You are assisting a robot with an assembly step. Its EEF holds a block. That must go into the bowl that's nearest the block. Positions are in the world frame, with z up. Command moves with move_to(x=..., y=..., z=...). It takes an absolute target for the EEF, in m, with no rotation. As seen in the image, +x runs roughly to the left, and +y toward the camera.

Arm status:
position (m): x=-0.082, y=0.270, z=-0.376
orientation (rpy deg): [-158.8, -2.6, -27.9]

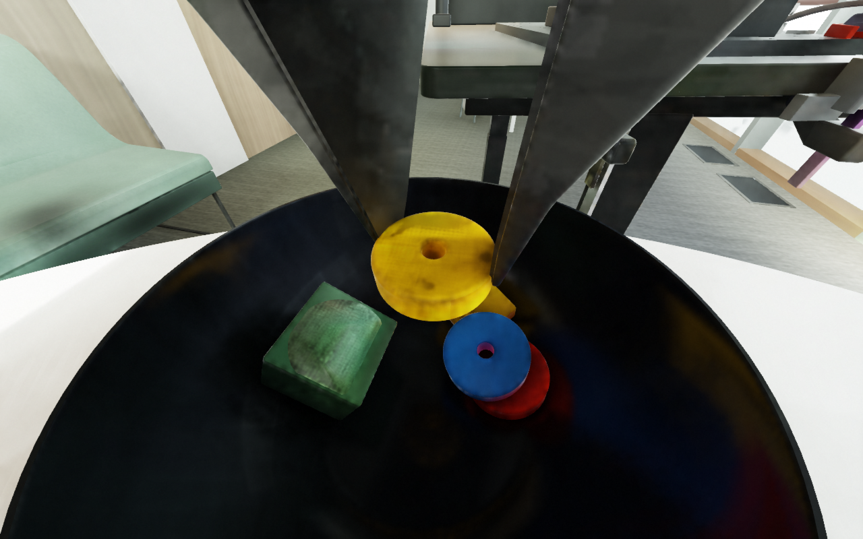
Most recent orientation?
[-158.8, -2.6, -27.9]
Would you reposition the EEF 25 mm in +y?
move_to(x=-0.082, y=0.295, z=-0.376)
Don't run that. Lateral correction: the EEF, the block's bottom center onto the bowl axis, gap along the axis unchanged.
move_to(x=-0.078, y=0.279, z=-0.376)
